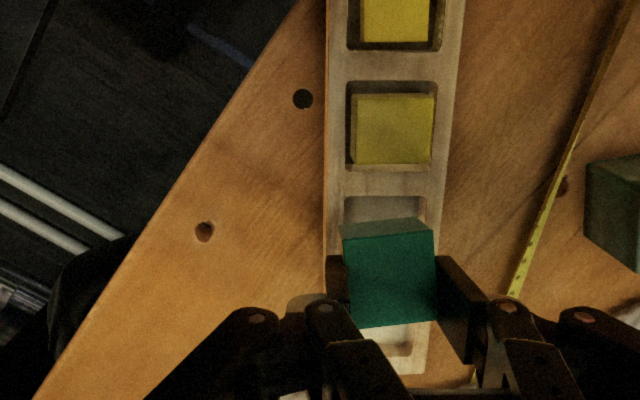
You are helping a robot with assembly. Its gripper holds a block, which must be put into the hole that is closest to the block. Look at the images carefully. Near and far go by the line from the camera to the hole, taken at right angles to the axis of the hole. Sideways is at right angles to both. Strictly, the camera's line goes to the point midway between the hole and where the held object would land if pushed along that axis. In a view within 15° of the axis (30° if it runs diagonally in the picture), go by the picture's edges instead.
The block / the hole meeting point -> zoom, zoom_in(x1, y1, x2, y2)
zoom_in(270, 160, 480, 370)
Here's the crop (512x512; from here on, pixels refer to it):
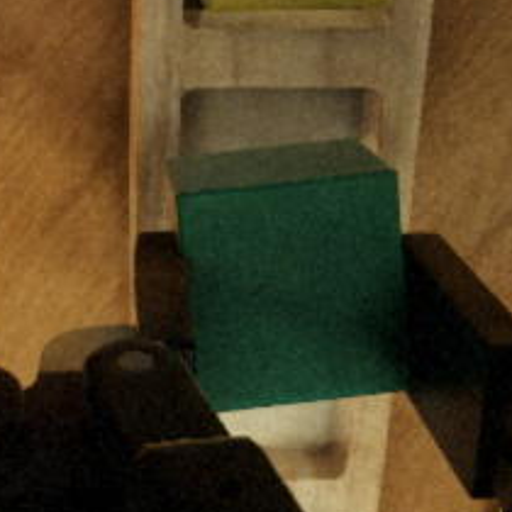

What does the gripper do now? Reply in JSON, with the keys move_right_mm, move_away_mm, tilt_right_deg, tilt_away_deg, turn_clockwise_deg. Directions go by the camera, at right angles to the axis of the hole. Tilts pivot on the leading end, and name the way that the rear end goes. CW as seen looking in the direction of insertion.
{"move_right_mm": 5.2, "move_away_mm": 4.4, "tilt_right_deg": -4, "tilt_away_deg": 10, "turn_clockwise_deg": 6}

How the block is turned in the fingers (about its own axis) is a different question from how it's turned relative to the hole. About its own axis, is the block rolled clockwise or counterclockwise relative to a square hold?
Counterclockwise
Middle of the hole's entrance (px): [276, 184]
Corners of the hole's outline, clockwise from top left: [179, 87], [384, 87], [365, 274], [174, 276]
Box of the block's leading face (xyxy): [161, 135, 370, 353]
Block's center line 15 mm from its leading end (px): [285, 275]
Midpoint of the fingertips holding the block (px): [283, 280]
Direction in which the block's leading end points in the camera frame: [-0.04, -0.17, 0.98]
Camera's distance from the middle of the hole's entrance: 20.9 cm
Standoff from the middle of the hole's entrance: 28 mm
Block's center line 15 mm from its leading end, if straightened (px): [284, 292]
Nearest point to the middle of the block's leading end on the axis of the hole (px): [305, 257]
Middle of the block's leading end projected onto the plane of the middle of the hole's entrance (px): [243, 174]
